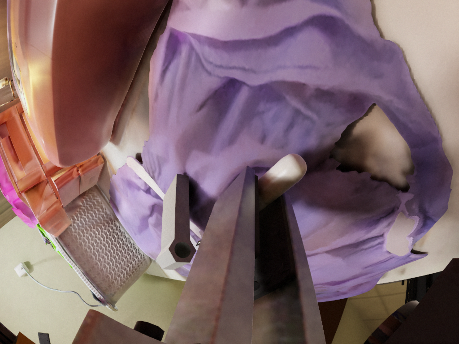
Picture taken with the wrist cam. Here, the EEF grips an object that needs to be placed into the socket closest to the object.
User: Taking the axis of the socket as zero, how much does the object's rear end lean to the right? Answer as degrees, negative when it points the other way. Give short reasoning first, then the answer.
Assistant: Leading end at (195, 245)
50 mm back along its center line: (241, 210)
If it were straight, that would be at (234, 221)
The difference has a component of 8.0 px to the right
At about 1.97 px/mm, that's 8.0 / 1.97 = 4.1 mm
Its rear end leans asin(4.1 / 50) = 5° that way, so its leading end points to the left
Answer: +5

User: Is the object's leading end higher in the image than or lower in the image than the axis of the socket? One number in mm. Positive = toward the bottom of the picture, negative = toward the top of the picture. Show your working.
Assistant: Leading end at (195, 245), socket at (182, 249)
Gap along the axis ≈ 2.8 mm
Pushed straight in, it lands at (194, 246)
Its miss has a component of 5.0 px toward the top of the picture
Scale that way ≈ 1.51 px/mm
Offset = 5.0 / 1.51 = 3.3 mm
Answer: -3.3

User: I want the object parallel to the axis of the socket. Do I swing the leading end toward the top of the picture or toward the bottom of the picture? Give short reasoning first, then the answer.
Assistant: Leading end at (195, 245)
50 mm back along its center line: (241, 210)
If it were straight, that would be at (234, 221)
The difference has a component of 13.3 px toward the top of the picture
At about 2.04 px/mm, that's 13.3 / 2.04 = 6.5 mm
Its rear end leans asin(6.5 / 50) = 7° that way, so its leading end points toward the bottom of the picture
Answer: Up
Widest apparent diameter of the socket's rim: 17 px
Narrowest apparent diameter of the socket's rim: 16 px
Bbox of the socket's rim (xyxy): [174, 241, 190, 258]
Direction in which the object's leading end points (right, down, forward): [-0.53, 0.57, 0.62]
